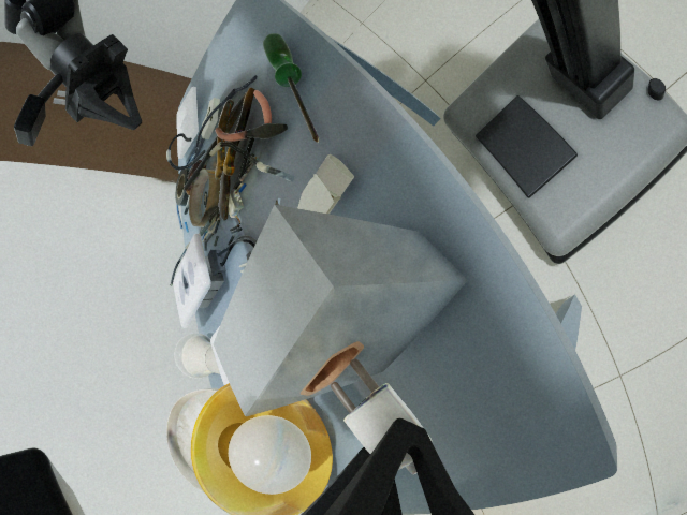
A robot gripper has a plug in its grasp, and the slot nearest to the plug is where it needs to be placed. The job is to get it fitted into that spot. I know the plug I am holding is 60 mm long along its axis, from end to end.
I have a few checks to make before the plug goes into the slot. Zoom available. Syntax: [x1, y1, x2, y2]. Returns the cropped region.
[220, 280, 450, 510]
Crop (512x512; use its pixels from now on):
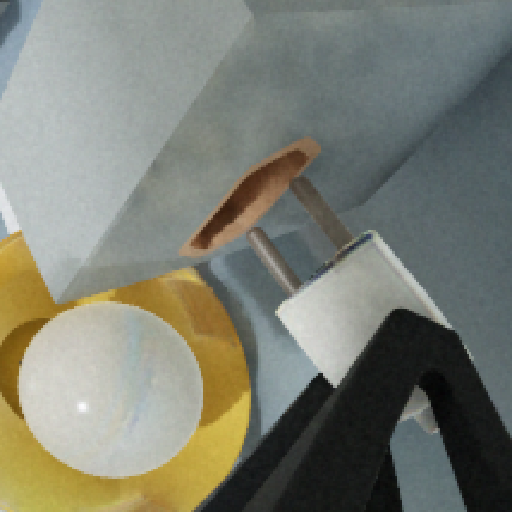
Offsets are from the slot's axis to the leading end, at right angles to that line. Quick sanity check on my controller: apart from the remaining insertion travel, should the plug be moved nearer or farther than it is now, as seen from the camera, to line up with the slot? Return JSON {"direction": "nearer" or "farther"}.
{"direction": "nearer"}
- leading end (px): (272, 205)
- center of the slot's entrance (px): (248, 203)
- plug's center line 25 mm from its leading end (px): (341, 295)
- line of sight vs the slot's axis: 73°
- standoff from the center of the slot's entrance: 2.0 mm
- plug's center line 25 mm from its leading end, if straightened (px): (336, 298)
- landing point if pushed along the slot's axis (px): (267, 198)
